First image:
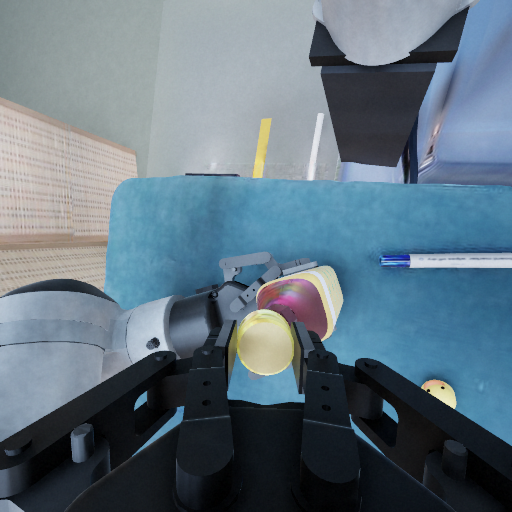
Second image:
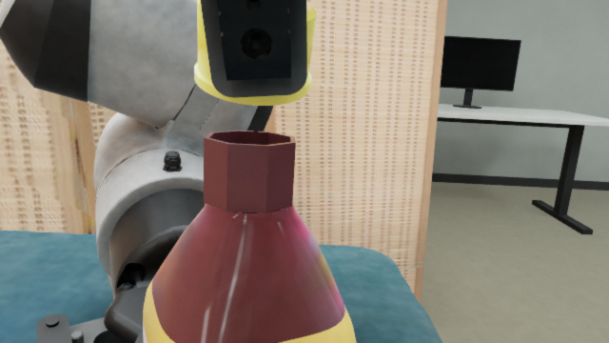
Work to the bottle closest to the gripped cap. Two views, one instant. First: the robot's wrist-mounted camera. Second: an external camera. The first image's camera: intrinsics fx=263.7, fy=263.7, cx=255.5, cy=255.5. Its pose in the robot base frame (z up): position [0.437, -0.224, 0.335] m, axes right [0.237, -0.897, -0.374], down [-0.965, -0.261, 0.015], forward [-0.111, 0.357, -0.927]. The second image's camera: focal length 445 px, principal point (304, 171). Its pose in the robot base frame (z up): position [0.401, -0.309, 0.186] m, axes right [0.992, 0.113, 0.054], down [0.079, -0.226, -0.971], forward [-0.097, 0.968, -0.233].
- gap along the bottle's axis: 1.61 cm
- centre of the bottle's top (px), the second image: (251, 137)

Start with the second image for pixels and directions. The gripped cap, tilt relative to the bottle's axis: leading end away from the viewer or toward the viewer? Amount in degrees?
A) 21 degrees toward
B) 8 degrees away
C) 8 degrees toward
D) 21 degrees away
D

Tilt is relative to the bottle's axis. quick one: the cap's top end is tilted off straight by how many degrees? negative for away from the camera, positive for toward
+21°
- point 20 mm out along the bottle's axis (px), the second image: (253, 67)
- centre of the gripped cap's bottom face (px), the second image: (253, 81)
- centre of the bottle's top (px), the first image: (271, 328)
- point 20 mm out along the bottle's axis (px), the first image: (260, 337)
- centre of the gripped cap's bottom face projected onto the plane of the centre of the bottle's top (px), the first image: (272, 328)

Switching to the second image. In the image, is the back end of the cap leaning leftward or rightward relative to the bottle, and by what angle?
Rightward, 2°

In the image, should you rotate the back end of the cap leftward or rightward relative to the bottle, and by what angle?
Leftward, 2°

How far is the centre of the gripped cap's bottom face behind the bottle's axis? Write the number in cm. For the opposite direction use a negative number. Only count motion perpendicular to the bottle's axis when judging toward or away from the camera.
-0.07

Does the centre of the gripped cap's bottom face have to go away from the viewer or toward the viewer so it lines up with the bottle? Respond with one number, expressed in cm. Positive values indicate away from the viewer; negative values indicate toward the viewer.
0.07
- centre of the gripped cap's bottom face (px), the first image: (264, 335)
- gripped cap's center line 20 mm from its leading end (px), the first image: (264, 346)
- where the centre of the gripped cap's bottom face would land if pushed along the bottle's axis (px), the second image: (251, 137)
